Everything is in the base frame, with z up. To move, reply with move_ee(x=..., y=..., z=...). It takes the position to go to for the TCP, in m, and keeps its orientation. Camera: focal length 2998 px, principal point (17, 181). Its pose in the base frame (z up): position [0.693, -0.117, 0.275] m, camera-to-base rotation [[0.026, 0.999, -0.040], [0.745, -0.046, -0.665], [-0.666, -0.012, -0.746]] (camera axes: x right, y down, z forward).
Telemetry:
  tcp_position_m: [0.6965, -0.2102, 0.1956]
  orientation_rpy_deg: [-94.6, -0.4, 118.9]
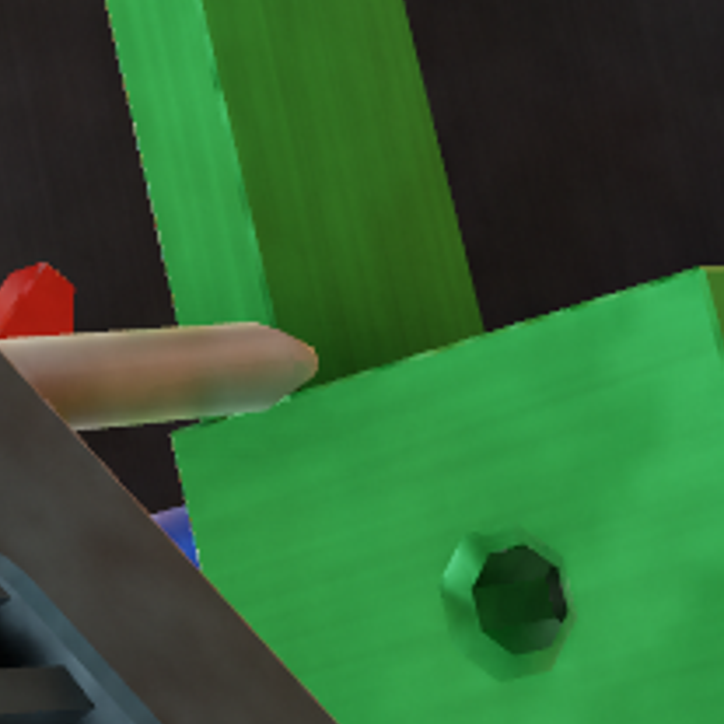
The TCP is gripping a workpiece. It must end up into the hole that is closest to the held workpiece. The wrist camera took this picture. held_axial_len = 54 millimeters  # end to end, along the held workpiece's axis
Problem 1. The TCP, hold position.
move_ee(x=0.6965, y=-0.2102, z=0.1956)
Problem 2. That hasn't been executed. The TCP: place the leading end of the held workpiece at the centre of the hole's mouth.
move_ee(x=0.7095, y=-0.2047, z=0.1860)
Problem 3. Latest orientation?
[-94.6, -0.4, 118.9]
